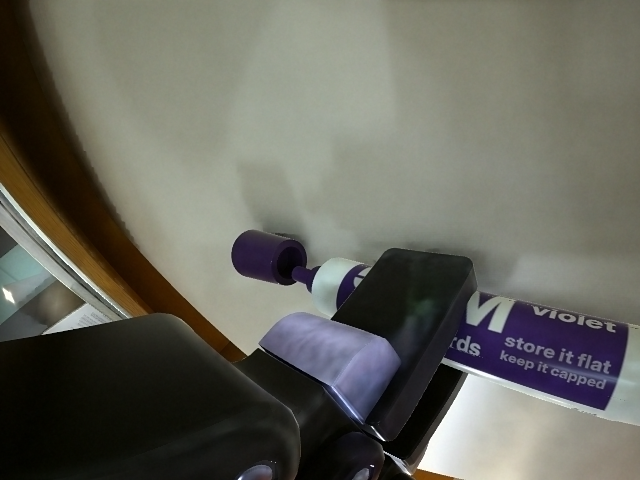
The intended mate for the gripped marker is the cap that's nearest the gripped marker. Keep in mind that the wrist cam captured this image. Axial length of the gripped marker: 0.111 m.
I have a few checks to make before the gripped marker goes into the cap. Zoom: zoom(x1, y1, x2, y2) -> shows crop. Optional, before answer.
zoom(240, 190, 370, 320)
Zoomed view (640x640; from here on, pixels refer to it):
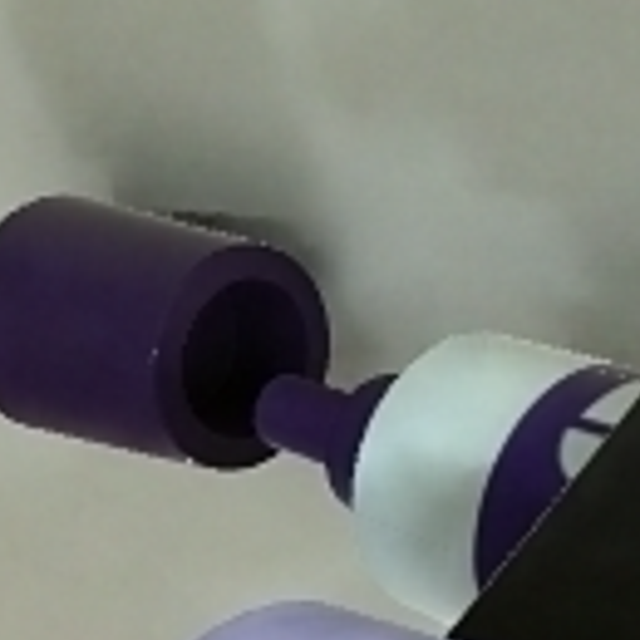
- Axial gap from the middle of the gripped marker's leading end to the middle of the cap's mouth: 2.5 mm
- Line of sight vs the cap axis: 41 degrees
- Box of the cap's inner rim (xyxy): [182, 277, 308, 439]
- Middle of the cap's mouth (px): x=247, y=359
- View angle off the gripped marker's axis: 39 degrees
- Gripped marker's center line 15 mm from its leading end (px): x=414, y=456
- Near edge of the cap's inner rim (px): x=184, y=342
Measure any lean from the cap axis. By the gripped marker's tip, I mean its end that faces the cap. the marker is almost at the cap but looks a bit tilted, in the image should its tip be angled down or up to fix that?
its tip should be angled down.
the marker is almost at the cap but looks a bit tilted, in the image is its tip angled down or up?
its tip is angled up.
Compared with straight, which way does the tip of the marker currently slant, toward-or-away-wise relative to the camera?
Away from the camera
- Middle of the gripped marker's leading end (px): x=266, y=404
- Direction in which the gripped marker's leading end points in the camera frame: [-0.65, -0.13, 0.75]
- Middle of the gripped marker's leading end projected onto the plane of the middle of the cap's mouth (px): x=243, y=397
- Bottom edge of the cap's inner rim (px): x=226, y=438
